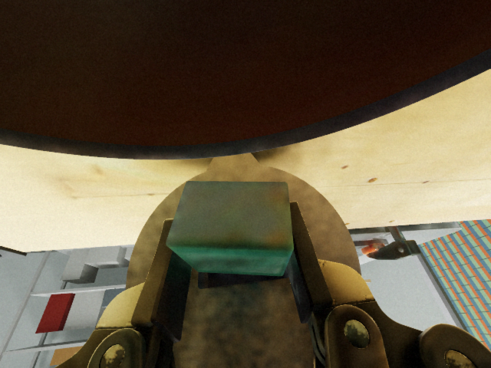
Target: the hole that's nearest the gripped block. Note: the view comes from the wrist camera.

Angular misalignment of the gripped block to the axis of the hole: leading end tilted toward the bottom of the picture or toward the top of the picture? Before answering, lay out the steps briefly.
Leading end at (241,246)
30 mm back along its center line: (234,218)
If it were straight, that would be at (235,224)
The difference has a component of 5.6 px toward the top of the picture
At about 2.58 px/mm, that's 5.6 / 2.58 = 2.2 mm
Its tail end leans asin(2.2 / 30) = 4° that way, so its leading end points toward the bottom of the picture
Answer: Down

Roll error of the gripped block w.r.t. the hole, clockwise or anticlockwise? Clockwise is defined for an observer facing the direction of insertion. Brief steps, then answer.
Across its leading end, its midline runs from (202,245) to (281,248)
Matched to the hole, that would run from (201,251) to (280,241)
So it's rolled about 10° clockwise
Answer: Clockwise

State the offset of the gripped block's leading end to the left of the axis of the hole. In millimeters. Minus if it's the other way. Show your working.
Leading end at (241,246), hole at (241,250)
Gap along the axis ≈ 4.7 mm
Pushed straight in, it lands at (241,249)
Its miss has a component of 0.7 px to the right
Scale that way ≈ 1.93 px/mm
Offset = 0.7 / 1.93 = 0.4 mm
Answer: -0.4

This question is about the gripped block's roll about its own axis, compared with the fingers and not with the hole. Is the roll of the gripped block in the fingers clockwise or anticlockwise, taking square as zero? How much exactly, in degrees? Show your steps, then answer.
Across its leading end, its midline runs from (202,245) to (281,248)
Square in the fingers, that would run from (201,251) to (281,242)
So it's rolled about 9° clockwise
Answer: Clockwise, 9°

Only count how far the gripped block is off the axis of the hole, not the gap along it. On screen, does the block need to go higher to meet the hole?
No

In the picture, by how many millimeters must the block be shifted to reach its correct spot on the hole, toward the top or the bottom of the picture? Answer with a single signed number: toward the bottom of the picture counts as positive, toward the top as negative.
+0.9 mm

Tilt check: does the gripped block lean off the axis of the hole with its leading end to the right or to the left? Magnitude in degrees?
Right, 1°
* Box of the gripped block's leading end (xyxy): [196, 221, 283, 277]
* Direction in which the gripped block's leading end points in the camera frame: [0.06, 0.61, 0.79]
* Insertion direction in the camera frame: [0.05, 0.55, 0.84]
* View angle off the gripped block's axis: 20°
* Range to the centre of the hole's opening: 10.3 cm
